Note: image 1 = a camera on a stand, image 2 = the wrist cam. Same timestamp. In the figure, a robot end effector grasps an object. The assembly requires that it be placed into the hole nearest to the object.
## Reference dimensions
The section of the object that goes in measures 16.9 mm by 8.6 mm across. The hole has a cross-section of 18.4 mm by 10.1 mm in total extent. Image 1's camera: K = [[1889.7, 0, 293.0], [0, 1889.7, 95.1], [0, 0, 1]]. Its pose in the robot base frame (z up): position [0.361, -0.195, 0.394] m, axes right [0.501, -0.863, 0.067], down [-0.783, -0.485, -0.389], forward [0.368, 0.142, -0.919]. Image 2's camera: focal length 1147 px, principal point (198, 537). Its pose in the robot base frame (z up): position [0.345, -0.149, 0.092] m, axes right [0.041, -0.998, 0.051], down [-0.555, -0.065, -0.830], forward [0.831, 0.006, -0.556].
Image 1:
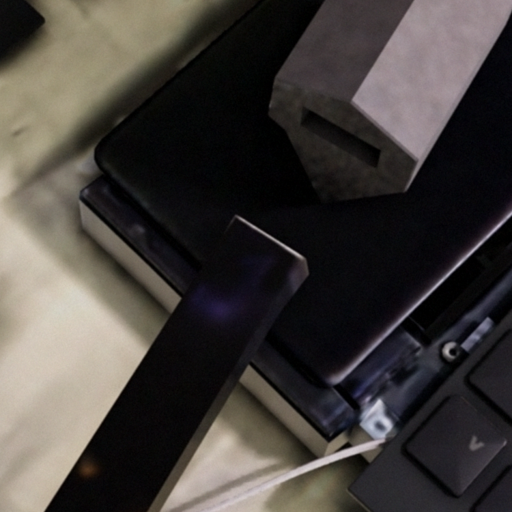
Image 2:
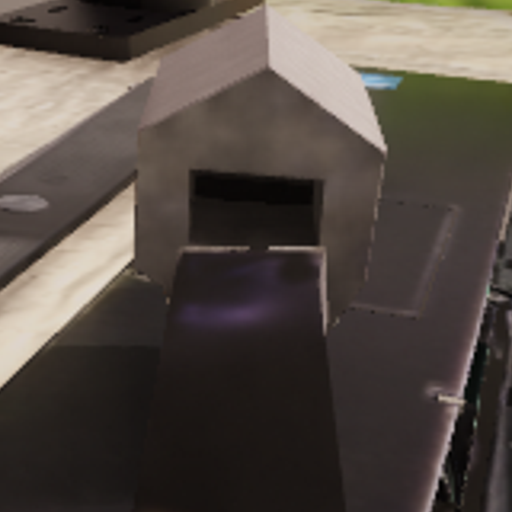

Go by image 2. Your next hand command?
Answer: Turn the object 7.0 degrees clockwise, as seen from its back end. Then guide it straight in.

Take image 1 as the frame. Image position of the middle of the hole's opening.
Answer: (340, 137)

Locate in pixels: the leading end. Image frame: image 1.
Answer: (273, 242)

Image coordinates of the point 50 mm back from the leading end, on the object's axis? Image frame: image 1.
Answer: (135, 460)

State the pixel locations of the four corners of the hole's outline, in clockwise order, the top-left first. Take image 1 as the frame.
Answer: (302, 105), (382, 151), (376, 169), (298, 124)

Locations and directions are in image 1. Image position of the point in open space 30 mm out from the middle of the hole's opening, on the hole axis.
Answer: (264, 259)

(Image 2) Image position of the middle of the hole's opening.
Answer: (255, 212)

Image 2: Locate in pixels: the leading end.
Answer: (254, 281)

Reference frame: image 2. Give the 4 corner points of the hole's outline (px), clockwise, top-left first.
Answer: (189, 169), (327, 180), (317, 253), (185, 243)

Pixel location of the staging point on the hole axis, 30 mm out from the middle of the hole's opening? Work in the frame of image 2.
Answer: (255, 296)

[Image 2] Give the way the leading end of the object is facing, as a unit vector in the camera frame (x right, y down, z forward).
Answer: [0.05, -0.57, 0.82]

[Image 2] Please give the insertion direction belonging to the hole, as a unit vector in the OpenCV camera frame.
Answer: [0.04, -0.55, 0.83]

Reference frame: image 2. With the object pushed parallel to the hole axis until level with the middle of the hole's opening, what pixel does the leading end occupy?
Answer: (254, 210)

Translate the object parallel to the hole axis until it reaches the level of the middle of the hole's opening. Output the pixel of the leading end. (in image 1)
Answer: (339, 136)
